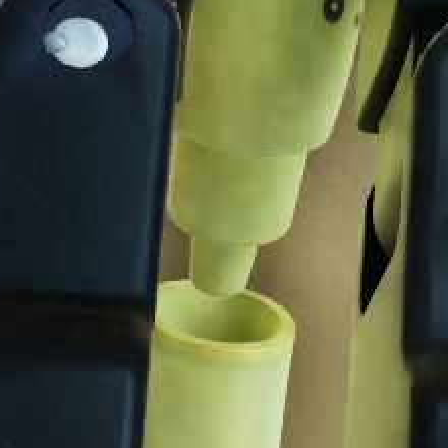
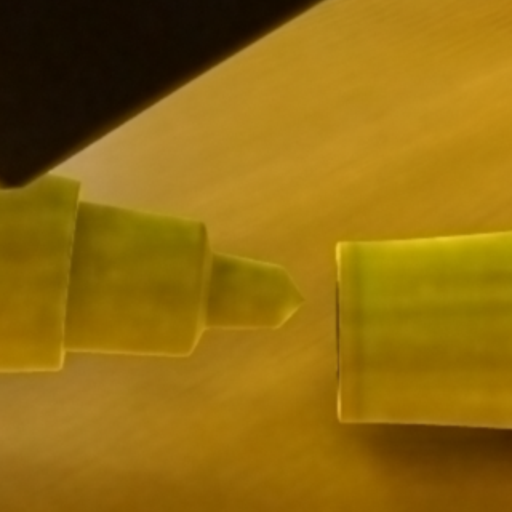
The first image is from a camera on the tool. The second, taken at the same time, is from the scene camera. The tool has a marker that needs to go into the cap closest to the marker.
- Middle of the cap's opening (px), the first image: (216, 313)
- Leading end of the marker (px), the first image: (214, 300)
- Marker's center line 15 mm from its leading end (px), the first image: (238, 157)
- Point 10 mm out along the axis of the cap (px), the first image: (234, 214)
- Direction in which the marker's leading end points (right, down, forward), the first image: [-0.16, 0.92, 0.35]
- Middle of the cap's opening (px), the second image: (338, 332)
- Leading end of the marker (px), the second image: (305, 300)
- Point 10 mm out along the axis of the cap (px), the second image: (219, 333)
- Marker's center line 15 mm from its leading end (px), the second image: (122, 280)
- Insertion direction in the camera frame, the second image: [1.00, -0.01, 0.09]
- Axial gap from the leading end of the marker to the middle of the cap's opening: 2.8 mm
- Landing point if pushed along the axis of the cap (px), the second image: (338, 300)
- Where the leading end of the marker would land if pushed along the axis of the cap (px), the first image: (209, 328)
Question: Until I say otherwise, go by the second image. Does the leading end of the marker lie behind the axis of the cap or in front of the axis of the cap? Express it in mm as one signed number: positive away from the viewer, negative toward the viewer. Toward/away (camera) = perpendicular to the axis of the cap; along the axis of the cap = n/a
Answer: -2.3
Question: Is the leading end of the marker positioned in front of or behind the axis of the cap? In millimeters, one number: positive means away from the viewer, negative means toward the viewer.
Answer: -2.3
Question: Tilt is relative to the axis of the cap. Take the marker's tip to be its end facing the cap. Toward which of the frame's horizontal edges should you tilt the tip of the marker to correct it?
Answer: Toward the top edge
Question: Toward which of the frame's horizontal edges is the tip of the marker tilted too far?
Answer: Toward the bottom edge
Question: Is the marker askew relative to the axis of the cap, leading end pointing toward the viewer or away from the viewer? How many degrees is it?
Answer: Away, 5.6°
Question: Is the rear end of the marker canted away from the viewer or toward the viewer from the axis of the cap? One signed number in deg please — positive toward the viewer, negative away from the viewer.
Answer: 5.6
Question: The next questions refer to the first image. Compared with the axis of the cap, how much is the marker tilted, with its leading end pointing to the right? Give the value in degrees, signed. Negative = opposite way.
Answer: 0.9
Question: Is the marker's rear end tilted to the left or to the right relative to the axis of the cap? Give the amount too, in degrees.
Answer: Left, 0.9°
